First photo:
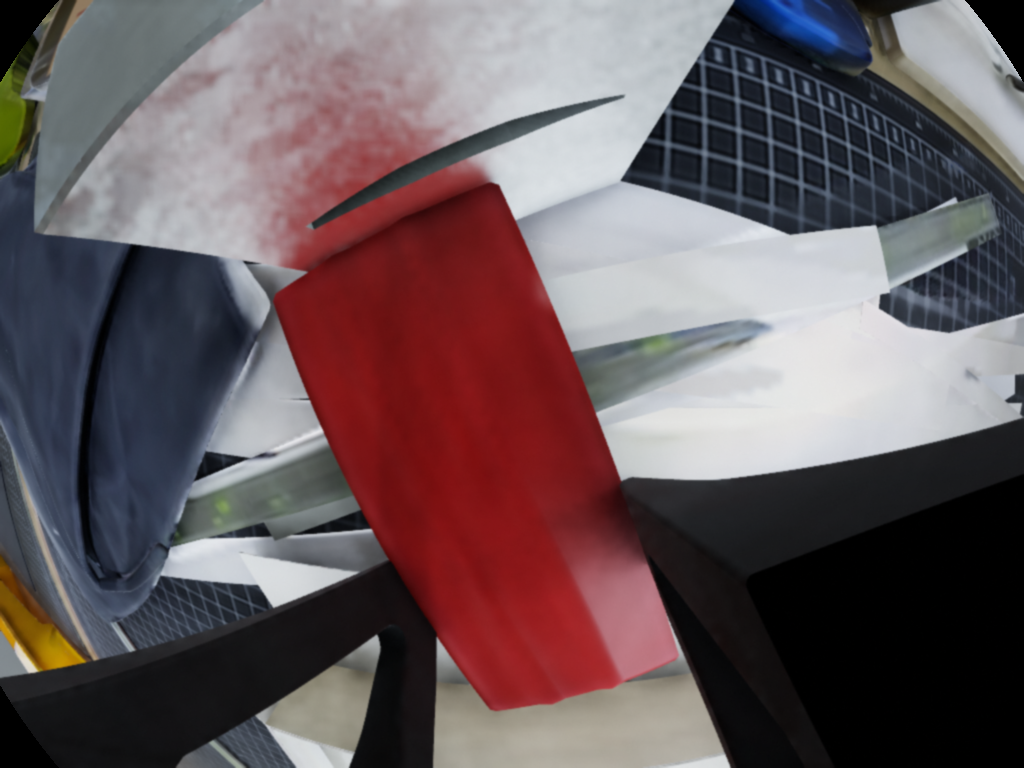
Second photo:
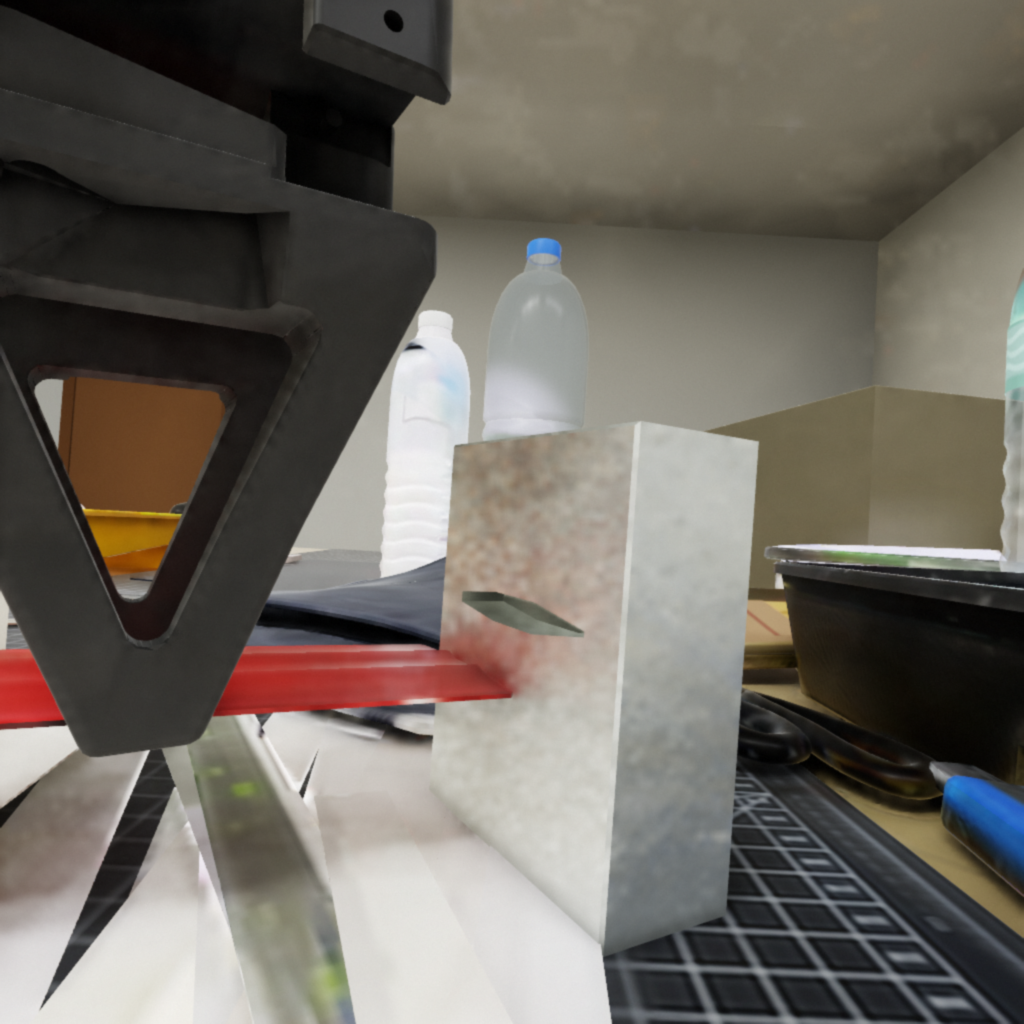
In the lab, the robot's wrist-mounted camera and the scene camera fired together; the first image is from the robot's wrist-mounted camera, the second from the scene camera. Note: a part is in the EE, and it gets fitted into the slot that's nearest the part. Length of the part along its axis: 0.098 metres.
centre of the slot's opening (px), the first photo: (462, 150)
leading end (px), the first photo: (374, 237)
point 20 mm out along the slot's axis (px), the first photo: (525, 294)
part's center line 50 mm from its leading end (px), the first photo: (493, 515)
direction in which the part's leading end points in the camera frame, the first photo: [-0.39, -0.92, -0.10]
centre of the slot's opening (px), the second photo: (513, 612)
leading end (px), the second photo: (463, 668)
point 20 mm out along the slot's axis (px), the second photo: (415, 613)
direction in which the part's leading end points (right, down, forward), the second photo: [0.85, 0.09, 0.51]
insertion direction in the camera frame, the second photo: [0.86, 0.06, 0.51]
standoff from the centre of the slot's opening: 0.3 mm
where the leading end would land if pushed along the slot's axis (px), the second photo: (464, 668)
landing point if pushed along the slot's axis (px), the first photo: (373, 235)
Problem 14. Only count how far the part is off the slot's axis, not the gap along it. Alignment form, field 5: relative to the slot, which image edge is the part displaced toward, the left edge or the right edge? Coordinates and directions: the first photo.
Left edge
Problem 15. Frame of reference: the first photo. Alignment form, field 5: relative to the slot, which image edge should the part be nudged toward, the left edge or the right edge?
Right edge
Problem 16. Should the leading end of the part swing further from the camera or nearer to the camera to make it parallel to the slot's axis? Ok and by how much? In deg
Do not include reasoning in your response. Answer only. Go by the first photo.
nearer, 1°
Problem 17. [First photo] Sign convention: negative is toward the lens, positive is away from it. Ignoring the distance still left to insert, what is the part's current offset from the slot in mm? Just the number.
17.7
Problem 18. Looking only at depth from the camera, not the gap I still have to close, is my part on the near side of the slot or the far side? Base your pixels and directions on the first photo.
It's on the far side.
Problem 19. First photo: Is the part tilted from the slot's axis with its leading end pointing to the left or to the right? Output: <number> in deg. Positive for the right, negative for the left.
0
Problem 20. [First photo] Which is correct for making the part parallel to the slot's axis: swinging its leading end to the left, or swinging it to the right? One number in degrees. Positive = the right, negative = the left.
0
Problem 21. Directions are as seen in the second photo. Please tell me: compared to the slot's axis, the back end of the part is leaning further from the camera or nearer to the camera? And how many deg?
nearer, 1°
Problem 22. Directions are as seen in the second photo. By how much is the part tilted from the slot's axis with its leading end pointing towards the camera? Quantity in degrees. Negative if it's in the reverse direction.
-1
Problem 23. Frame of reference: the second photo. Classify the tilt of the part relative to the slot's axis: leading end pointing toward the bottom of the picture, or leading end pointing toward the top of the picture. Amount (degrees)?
down, 1°
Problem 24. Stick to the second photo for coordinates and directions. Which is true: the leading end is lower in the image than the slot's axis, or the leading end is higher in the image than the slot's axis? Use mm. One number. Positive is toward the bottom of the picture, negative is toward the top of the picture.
+10.7
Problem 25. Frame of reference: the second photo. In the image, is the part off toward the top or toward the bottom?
Bottom
